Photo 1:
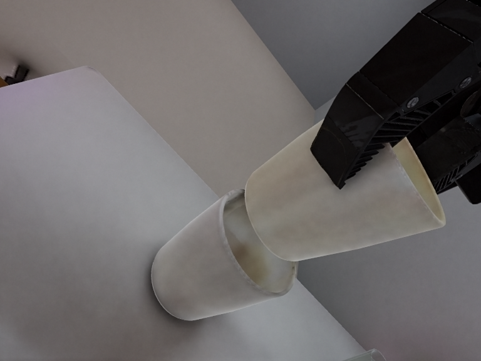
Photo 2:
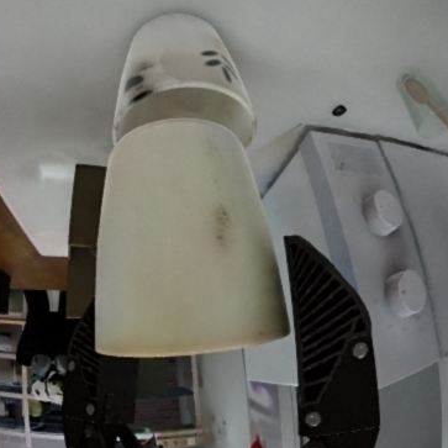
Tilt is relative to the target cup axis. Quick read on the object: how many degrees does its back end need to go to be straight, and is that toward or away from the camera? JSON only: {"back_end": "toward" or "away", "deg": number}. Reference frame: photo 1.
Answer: {"back_end": "away", "deg": 3.8}

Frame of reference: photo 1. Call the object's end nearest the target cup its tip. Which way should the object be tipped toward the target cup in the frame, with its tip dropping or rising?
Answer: dropping

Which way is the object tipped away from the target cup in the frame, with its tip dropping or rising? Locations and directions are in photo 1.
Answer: rising

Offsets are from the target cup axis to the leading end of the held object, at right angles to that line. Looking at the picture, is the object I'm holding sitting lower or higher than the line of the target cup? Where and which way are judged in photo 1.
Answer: higher

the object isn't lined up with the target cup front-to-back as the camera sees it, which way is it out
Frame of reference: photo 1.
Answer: back, away from the camera
